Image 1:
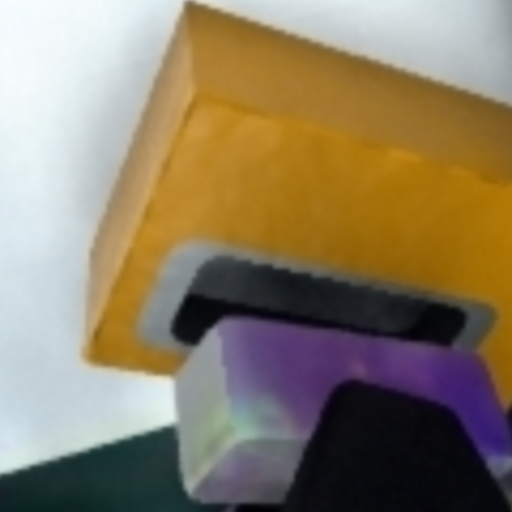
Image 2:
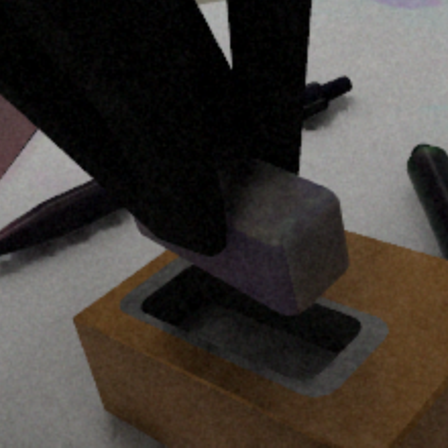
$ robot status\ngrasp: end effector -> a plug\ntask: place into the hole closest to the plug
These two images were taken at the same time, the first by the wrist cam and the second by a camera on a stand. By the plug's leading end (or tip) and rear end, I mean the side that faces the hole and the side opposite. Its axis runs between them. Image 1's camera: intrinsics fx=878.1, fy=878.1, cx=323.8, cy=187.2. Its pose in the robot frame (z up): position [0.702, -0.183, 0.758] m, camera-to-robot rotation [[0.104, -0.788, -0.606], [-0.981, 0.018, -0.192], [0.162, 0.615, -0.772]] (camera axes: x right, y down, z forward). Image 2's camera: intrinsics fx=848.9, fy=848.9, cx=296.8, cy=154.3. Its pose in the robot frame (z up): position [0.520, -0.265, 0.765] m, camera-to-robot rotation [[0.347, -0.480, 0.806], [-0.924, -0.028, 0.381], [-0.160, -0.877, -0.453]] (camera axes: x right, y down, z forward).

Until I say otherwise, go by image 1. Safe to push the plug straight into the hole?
Not yet. Swing the plug's rear end 9 degrees closer to the camera, pivoting on its leading end. Roll it 4 degrees counterclockwise, as seen from its rear end. Move the plug 4.5 mm farther from the camera. Then guide it straight in.
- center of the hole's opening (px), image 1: (324, 325)
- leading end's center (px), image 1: (333, 358)
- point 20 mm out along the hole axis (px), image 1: (352, 453)
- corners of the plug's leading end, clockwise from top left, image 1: (219, 302), (484, 344), (422, 401), (168, 373)
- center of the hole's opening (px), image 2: (245, 315)
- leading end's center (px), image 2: (240, 252)
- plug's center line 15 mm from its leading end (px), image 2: (221, 181)
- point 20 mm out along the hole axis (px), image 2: (221, 212)
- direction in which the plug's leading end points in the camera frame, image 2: [0.16, 0.79, 0.59]
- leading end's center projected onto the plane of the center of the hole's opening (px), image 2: (251, 298)
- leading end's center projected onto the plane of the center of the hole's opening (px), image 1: (321, 302)

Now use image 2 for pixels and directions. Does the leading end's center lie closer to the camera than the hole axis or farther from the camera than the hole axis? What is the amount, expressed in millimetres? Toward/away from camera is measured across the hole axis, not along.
farther, 4.2 mm

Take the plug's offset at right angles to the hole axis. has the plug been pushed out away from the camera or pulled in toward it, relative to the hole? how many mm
pushed out away from the camera, 4.2 mm
